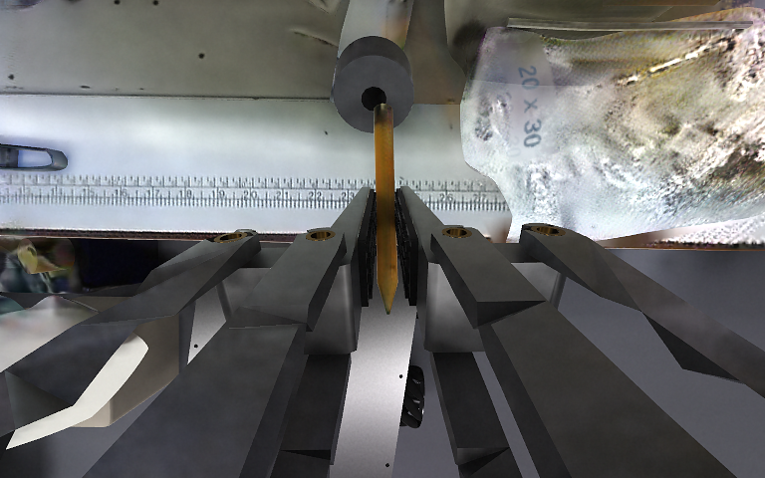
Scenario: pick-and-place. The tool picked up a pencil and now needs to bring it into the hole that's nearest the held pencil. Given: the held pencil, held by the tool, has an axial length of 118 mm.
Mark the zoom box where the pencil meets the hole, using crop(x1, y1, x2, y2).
crop(320, 60, 420, 160)
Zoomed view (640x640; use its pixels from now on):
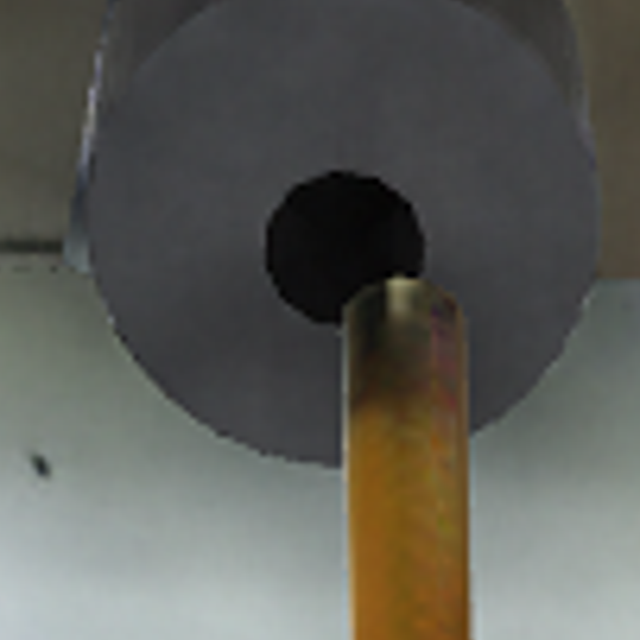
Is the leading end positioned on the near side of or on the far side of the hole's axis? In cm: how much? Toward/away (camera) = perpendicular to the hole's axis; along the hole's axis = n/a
0.06 cm to the far side
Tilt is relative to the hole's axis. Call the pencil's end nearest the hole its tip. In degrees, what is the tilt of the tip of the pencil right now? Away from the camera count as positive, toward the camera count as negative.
-16°
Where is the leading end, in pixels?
x=402, y=313
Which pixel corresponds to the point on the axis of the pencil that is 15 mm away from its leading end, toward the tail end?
x=406, y=451
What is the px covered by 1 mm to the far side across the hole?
10.0
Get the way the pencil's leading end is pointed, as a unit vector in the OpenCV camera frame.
[-0.02, -0.97, 0.23]
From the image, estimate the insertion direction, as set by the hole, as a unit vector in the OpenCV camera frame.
[-0.02, -0.87, 0.49]
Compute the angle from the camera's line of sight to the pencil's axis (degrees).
49
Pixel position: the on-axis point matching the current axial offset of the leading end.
x=345, y=308
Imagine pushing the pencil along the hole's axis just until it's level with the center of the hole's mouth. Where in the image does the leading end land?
x=400, y=257
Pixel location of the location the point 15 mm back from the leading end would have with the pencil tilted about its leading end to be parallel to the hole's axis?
x=406, y=417
